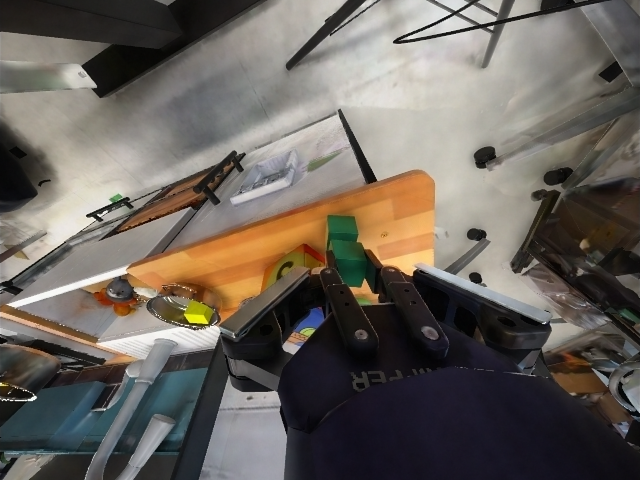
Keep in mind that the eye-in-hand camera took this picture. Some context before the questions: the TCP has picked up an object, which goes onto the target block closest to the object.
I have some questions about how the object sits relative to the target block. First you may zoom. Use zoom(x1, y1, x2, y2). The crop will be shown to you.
zoom(290, 200, 390, 300)
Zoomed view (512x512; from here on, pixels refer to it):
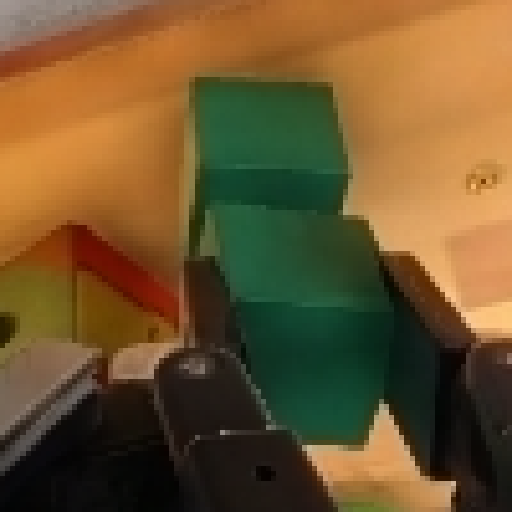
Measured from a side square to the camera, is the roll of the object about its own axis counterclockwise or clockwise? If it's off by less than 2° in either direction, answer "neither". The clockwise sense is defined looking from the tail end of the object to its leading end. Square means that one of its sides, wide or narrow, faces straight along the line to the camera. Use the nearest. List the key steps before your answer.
Across its leading end, its midline runs from (193, 267) to (345, 282)
Square to the camera, that would run from (195, 297) to (346, 252)
So it's rolled about 27° clockwise
So: clockwise
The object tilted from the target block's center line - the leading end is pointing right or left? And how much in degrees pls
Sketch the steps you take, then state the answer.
Leading end at (270, 275)
20 mm back along its center line: (291, 343)
If it were straight, that would be at (281, 359)
The difference has a component of 12.2 px right
At about 5.93 px/mm, that's 12.2 / 5.93 = 2.1 mm
Its tail end leans asin(2.1 / 20) = 6° that way, so its leading end points left
So: left, 6°
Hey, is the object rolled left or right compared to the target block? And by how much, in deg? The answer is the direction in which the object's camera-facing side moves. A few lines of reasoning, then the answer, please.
Across its leading end, its midline runs from (193, 267) to (345, 282)
Matched to the target block, that would run from (192, 274) to (347, 275)
So it's rolled about 6° right
So: right, 6°
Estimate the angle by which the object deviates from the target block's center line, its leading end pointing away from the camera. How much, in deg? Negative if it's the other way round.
10
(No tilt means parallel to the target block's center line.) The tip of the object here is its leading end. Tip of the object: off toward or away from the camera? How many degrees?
Away, 10°
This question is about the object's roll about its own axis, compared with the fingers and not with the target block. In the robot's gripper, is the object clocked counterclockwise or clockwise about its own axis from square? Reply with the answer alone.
clockwise
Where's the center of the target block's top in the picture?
(263, 226)
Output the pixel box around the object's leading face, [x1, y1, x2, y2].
[179, 199, 366, 342]
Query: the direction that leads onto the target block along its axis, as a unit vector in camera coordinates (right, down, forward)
[0.00, -0.67, 0.74]
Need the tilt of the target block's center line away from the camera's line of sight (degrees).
44°
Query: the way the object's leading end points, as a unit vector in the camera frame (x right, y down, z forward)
[-0.08, -0.52, 0.85]
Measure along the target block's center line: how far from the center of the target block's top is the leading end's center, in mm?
13.2 mm
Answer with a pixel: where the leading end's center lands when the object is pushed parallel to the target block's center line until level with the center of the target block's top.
(264, 226)
